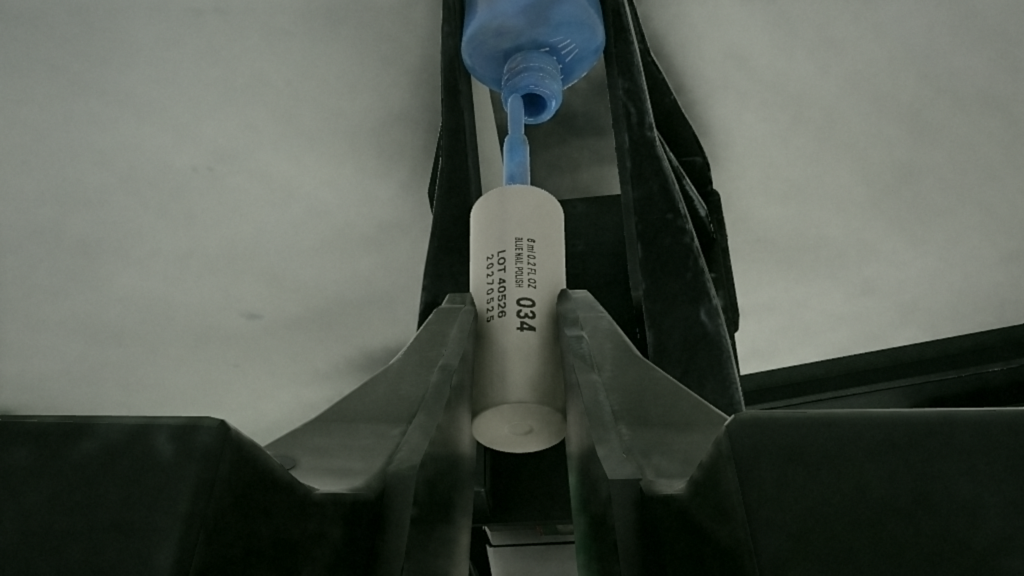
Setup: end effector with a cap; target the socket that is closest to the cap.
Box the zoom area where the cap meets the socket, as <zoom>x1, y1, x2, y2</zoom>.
<zoom>430, 0, 620, 190</zoom>
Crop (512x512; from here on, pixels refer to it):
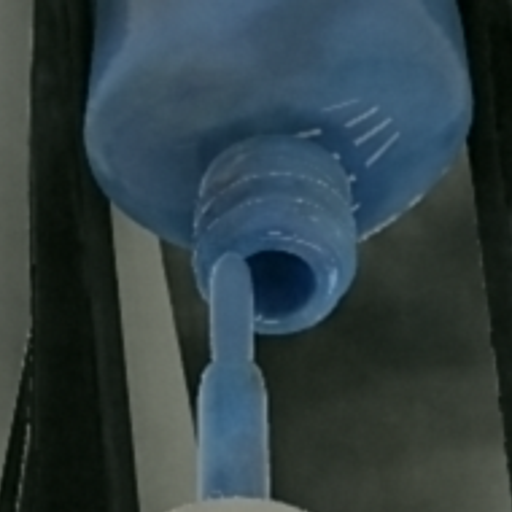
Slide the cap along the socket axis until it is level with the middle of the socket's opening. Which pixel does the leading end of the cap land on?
(231,249)
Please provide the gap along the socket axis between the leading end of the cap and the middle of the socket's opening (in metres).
0.0011
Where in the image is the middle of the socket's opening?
(273,283)
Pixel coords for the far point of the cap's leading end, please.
(231,273)
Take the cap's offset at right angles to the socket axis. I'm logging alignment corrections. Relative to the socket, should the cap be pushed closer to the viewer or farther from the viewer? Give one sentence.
It should be pushed farther from the viewer.
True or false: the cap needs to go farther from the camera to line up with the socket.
True
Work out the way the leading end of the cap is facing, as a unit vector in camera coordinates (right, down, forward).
[0.00, -0.77, 0.63]
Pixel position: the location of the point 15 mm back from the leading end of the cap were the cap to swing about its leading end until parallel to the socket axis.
(228,397)
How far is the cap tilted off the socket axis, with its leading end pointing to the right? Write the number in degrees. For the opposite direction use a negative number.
-1
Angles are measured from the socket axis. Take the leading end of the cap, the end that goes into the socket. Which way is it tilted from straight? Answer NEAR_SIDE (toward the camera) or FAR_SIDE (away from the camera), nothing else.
FAR_SIDE
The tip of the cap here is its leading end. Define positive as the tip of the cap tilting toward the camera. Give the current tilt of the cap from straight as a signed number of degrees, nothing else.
-2
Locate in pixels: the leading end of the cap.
(231,259)
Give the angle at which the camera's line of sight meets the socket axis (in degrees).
41
